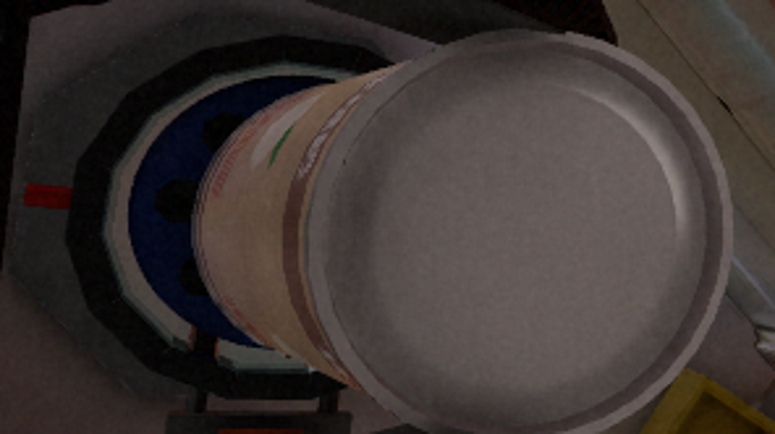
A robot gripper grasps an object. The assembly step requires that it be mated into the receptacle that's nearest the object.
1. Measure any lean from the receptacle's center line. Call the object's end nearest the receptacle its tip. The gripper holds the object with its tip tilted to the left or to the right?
The tip is tilted to the left.
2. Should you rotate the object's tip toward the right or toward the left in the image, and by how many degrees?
Toward the right, 8°
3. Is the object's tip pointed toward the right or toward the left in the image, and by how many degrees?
Toward the left, 8°
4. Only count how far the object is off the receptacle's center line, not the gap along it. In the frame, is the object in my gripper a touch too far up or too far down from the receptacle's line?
down
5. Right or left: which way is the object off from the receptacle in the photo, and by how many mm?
Right, 11.9 mm
